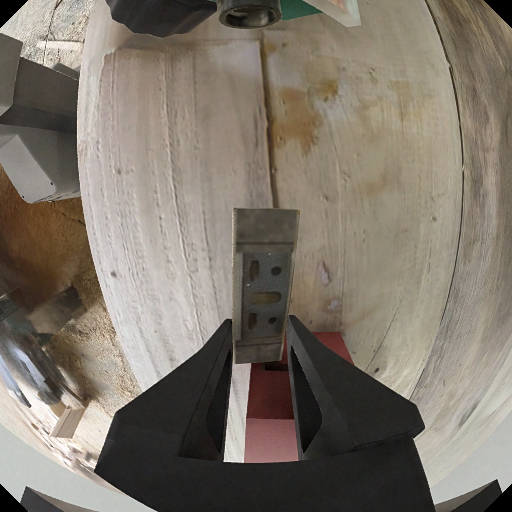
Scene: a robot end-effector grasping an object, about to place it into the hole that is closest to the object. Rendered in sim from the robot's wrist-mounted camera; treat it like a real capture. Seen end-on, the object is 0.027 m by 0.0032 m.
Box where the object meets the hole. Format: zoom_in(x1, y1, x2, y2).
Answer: zoom_in(130, 110, 400, 380)
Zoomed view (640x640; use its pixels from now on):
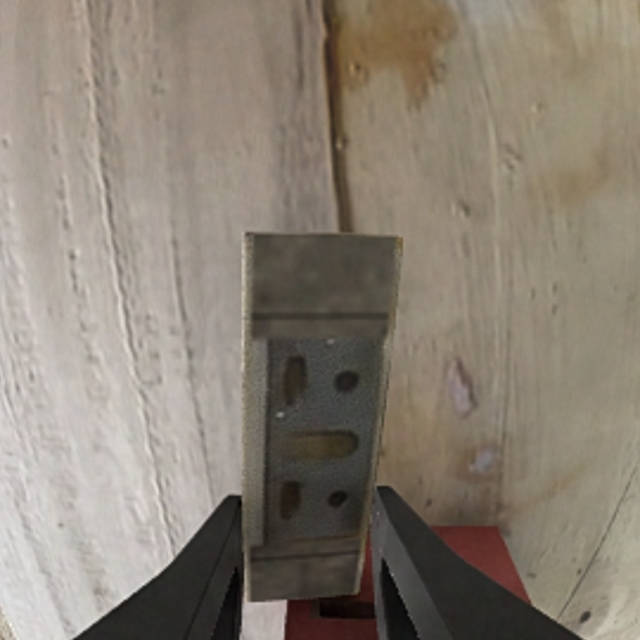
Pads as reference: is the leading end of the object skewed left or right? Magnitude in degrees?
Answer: 3° left
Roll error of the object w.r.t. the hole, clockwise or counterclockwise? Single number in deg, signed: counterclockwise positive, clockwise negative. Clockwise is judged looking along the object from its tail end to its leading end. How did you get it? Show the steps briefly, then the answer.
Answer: Across its leading end, its midline runs from [243, 598] to [357, 589]
Matched to the hole, that would run from [243, 590] to [359, 597]
So it's rolled about 12° counterclockwise
Answer: 12
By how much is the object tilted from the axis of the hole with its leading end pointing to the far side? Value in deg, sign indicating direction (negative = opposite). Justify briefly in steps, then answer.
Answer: Leading end at [301, 594]
50 mm back along its center line: [314, 406]
If it were straight, that would be at [315, 399]
The difference has a component of 6.7 px to the near side
At about 2.14 px/mm, that's 6.7 / 2.14 = 3.1 mm
Its tail end leans asin(3.1 / 50) = 4° that way, so its leading end points to the far side
Answer: 4
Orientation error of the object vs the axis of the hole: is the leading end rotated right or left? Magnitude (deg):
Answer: 0°
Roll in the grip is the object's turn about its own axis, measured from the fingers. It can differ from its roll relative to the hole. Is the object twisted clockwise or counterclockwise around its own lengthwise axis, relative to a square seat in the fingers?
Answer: counterclockwise
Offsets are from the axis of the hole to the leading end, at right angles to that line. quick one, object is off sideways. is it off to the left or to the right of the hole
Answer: to the left
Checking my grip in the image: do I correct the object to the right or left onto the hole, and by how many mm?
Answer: Right, 19.3 mm
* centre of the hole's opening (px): [383, 611]
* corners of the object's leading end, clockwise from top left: [242, 593], [356, 584], [359, 594], [243, 603]
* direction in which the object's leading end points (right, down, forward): [-0.05, 0.93, 0.36]
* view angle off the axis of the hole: 46°
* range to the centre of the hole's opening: 13.5 cm
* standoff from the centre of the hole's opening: 1.4 mm
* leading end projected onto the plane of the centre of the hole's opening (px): [301, 599]
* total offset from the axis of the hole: 19.3 mm
